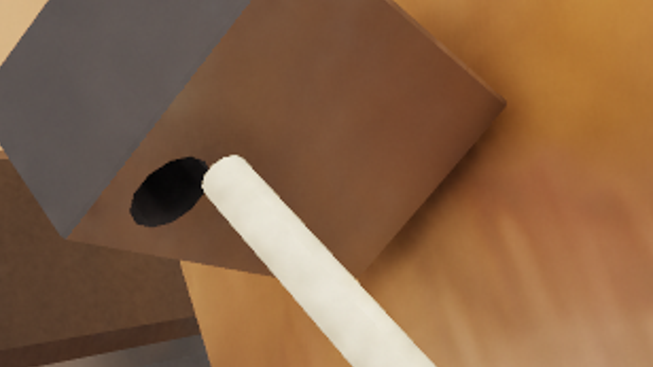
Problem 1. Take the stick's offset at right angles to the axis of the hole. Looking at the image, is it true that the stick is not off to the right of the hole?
No

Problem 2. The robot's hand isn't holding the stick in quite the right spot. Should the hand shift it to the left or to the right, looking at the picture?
It should shift it to the left.

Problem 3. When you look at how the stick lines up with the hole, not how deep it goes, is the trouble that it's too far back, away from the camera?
No

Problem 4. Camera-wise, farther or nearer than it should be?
Nearer
